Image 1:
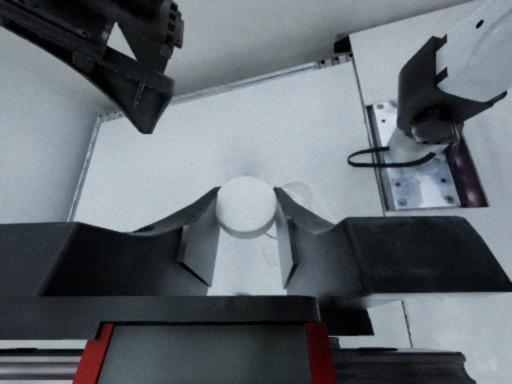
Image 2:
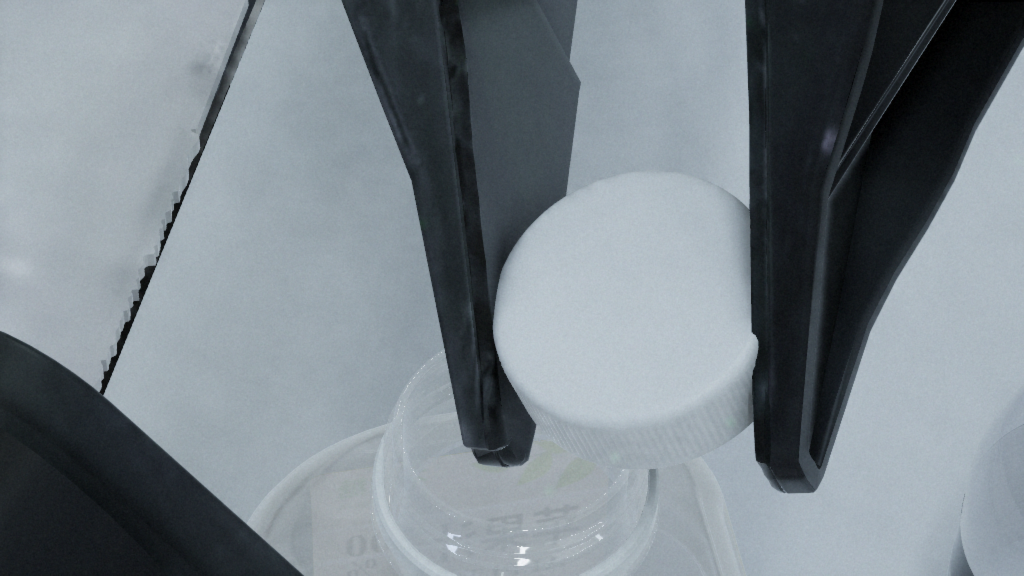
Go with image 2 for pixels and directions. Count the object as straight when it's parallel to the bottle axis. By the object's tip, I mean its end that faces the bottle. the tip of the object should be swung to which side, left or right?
left
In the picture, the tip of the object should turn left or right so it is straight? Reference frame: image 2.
left
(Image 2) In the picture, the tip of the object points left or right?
right
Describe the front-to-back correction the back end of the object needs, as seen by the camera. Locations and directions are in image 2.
Leaning away from the camera
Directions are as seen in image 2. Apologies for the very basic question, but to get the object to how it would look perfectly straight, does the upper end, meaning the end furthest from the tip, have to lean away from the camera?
Yes
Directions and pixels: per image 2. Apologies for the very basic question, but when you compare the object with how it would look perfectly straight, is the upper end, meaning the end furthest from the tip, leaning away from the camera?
No
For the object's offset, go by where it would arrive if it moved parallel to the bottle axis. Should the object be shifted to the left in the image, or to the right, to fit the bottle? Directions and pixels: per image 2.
It should be shifted to the left.
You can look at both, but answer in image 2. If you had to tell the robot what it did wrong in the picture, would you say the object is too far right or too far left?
I'd say it's too far right.
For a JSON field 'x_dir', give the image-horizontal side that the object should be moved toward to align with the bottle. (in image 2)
left
